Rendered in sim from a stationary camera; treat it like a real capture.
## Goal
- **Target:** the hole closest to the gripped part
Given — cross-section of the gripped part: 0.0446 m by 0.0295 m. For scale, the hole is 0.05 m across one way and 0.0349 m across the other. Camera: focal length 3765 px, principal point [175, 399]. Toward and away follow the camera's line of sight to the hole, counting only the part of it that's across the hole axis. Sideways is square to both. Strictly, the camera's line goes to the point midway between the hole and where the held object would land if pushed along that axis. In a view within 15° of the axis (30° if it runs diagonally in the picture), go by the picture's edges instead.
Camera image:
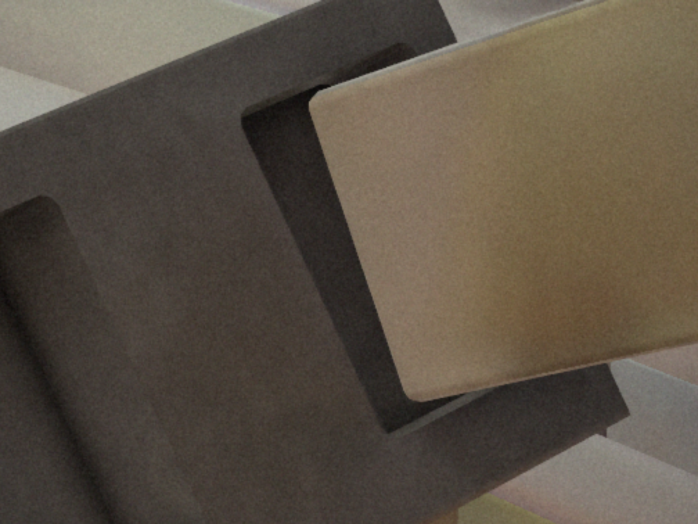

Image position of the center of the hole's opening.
[399, 236]
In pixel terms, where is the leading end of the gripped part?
[428, 223]
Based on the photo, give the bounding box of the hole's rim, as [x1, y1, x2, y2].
[234, 37, 557, 443]
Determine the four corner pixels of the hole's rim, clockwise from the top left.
[234, 112], [409, 37], [557, 356], [389, 443]
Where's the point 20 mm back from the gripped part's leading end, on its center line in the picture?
[521, 198]
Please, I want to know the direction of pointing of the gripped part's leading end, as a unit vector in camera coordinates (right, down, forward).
[-0.57, 0.13, 0.81]
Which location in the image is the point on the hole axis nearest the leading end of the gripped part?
[424, 225]
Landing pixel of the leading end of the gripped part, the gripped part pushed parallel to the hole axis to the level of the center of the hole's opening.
[403, 235]
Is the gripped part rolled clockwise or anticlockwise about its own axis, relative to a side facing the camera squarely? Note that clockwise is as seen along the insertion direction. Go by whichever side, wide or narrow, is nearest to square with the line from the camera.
Anticlockwise
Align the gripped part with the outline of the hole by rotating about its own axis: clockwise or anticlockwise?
Anticlockwise
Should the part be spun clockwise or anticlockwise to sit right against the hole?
anticlockwise
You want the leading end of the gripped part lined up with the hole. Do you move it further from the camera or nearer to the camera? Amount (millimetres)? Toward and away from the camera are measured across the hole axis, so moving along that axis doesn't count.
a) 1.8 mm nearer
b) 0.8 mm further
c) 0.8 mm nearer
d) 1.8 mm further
c
